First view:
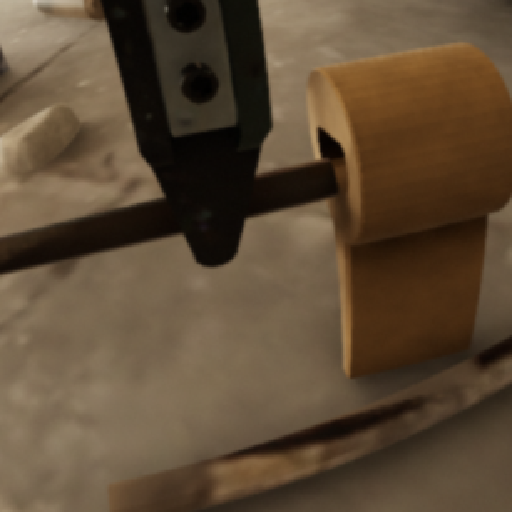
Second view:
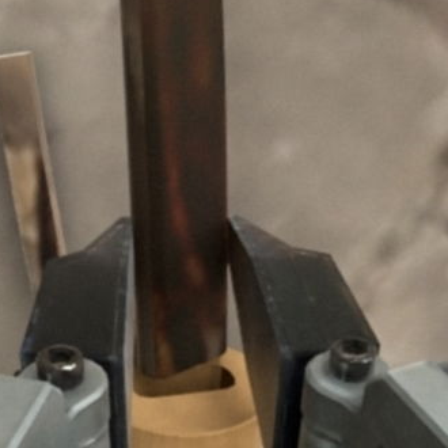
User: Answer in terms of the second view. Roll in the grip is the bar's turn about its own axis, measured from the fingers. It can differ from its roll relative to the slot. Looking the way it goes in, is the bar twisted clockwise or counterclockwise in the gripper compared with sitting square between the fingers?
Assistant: It's twisted counterclockwise in the gripper.

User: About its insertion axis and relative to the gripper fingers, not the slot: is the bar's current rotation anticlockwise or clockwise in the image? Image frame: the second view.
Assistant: anticlockwise

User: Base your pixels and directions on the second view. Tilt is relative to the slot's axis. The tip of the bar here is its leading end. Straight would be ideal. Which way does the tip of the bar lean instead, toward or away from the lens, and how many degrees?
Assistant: Away from the lens, 2°

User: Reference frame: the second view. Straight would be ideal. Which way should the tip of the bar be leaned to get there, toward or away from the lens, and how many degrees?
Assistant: Toward the lens, 2°

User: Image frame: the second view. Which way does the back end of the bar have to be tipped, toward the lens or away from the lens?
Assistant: Away from the lens

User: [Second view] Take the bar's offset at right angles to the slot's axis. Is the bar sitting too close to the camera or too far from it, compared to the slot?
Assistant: Too far

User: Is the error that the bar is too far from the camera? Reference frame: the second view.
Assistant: Yes

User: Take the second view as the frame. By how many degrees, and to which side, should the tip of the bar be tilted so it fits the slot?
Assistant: 5° to the left

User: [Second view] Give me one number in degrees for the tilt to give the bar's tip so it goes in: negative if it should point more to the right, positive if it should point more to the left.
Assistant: +5°

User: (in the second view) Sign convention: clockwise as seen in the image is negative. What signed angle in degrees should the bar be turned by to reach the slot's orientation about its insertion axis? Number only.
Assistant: -19
